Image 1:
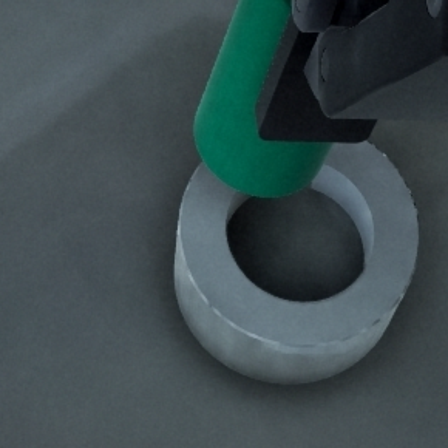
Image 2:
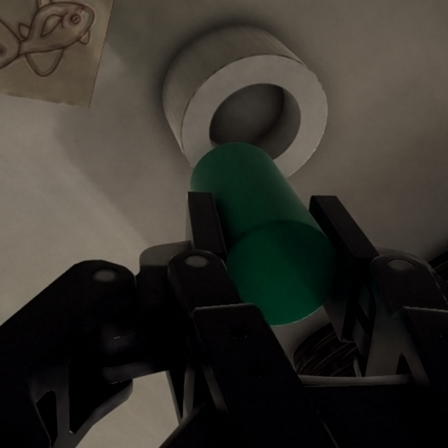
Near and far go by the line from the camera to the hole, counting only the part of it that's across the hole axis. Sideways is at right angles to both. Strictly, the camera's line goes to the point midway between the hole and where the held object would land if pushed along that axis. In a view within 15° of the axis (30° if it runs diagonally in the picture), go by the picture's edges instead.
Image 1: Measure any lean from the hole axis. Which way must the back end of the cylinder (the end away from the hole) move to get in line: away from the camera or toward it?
Toward it

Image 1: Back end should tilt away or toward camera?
toward

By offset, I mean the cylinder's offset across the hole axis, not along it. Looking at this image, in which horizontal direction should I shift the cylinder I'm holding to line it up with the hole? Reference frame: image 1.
To the right.

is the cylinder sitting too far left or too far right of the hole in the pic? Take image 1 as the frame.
too far left

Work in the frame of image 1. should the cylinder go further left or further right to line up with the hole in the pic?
further right

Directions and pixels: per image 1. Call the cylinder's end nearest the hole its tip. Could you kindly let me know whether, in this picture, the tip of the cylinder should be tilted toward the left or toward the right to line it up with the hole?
The tip should be tilted toward the right.

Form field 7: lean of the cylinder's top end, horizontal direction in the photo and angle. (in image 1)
Right, 6.1°

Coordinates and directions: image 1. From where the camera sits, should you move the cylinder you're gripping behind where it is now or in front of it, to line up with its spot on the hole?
In front
